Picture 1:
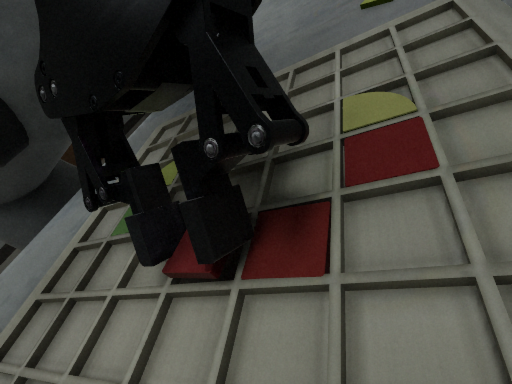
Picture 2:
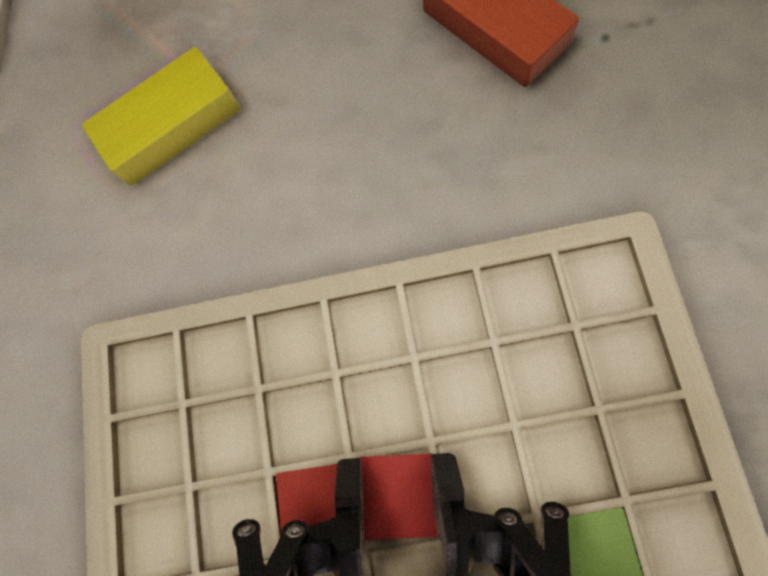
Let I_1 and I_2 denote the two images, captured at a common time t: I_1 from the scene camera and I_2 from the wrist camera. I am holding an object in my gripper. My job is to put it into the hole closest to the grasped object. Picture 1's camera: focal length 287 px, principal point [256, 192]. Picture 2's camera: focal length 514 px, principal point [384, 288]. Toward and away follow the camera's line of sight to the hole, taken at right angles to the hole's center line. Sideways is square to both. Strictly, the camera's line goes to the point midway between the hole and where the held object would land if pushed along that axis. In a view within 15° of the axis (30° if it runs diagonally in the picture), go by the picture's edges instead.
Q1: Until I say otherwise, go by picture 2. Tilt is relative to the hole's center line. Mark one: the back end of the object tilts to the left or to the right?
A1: right
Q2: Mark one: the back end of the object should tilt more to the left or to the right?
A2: left
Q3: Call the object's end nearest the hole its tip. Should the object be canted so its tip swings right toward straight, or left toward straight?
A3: Right
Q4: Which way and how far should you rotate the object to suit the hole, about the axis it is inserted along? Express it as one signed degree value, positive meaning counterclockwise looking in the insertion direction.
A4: +8.3°
